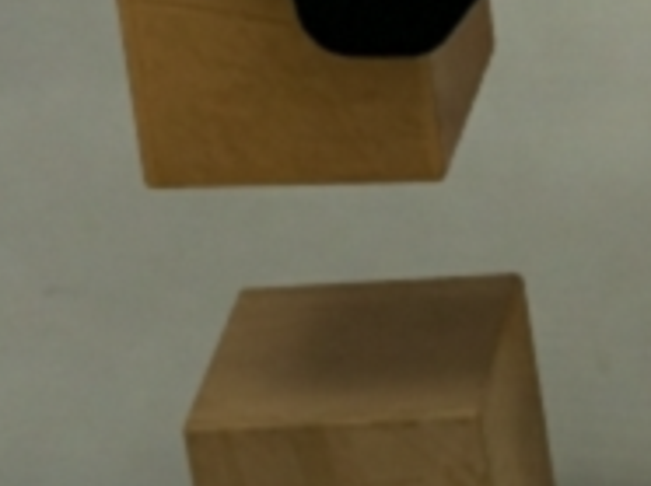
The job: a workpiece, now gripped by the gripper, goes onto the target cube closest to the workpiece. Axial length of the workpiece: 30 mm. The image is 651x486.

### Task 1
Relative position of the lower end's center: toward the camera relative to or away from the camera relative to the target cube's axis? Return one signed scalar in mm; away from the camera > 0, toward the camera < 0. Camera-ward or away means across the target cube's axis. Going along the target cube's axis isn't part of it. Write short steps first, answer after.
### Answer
Lower end at [323, 119], target cube at [355, 345]
Gap along the axis ≈ 23.2 mm
Pushed straight on, it lands at [358, 329]
Its miss has a component of 15.3 px away from the camera
Scale that way ≈ 4.46 px/mm
Offset = 15.3 / 4.46 = 3.4 mm
So: +3.4
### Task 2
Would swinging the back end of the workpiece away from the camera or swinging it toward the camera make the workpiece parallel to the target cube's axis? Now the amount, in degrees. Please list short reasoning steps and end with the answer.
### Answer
Lower end at [323, 119]
10 mm back along its center line: [311, 27]
If it were straight, that would be at [308, 27]
The difference has a component of 1.0 px toward the camera
At about 4.04 px/mm, that's 1.0 / 4.04 = 0.2 mm
Its back end leans asin(0.2 / 10) = 1° that way, so its lower end points away from the camera
So: 1° away
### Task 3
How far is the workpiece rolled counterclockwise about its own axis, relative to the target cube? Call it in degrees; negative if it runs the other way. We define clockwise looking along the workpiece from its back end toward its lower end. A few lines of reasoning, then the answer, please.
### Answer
Across its lower end, its midline runs from [176, 123] to [472, 116]
Matched to the target cube, that would run from [175, 124] to [473, 114]
So it's rolled about 1° clockwise
So: -1
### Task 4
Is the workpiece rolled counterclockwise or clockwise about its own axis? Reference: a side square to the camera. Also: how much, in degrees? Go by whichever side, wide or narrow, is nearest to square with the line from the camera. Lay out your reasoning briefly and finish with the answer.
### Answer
Across its lower end, its midline runs from [176, 123] to [472, 116]
Square to the camera, that would run from [172, 140] to [474, 99]
So it's rolled about 15° clockwise
So: 15° clockwise
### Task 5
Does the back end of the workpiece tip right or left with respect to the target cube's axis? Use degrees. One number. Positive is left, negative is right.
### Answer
-1
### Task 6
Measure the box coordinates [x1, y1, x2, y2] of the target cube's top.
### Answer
[177, 268, 526, 426]
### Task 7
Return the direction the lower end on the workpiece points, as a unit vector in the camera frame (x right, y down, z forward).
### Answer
[0.10, 0.90, 0.42]
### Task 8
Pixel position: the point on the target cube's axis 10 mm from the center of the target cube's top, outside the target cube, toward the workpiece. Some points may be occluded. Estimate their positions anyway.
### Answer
[340, 255]
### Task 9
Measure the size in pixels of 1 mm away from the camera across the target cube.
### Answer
4.5
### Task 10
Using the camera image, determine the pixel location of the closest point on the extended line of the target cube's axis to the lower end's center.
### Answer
[320, 134]
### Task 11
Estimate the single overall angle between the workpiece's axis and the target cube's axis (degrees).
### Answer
2
